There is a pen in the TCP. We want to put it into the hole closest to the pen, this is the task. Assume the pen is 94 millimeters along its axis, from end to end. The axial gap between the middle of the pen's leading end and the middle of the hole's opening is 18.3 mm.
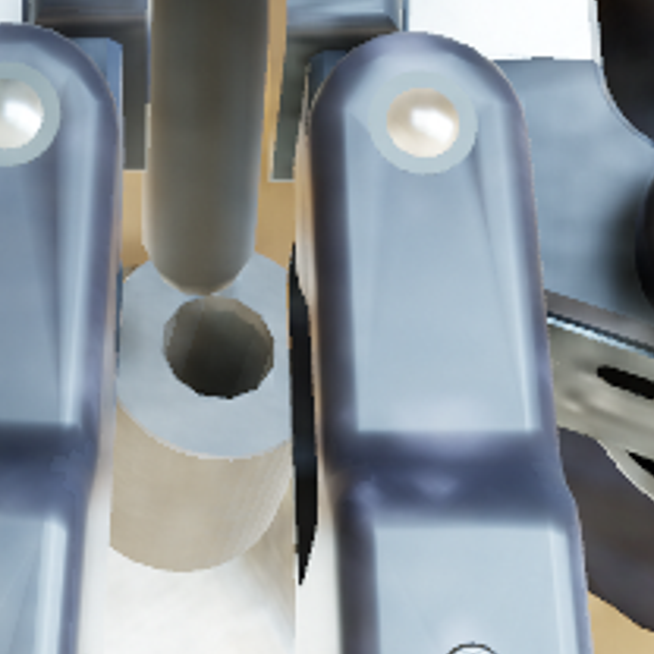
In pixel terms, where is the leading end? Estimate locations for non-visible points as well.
[199, 255]
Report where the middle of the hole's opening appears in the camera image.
[218, 346]
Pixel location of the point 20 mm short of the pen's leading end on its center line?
[202, 149]
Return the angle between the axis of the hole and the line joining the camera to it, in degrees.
29
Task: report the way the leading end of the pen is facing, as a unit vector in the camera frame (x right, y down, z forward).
[-0.05, 0.63, 0.78]
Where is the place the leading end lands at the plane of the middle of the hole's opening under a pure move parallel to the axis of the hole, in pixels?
[172, 342]
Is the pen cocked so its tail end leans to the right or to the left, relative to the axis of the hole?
left
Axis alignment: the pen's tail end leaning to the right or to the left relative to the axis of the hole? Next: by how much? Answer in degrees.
7° left
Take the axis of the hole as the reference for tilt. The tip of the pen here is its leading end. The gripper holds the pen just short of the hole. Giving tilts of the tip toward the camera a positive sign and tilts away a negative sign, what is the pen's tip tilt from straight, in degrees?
-4°
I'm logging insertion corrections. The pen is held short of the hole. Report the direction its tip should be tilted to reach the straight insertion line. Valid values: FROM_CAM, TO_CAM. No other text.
TO_CAM
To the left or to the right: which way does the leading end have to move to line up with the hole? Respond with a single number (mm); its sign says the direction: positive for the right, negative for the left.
4.7
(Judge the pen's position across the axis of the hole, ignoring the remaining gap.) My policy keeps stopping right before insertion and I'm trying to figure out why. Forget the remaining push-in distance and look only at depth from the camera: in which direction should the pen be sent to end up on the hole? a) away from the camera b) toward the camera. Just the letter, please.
a
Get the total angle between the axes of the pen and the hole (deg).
8
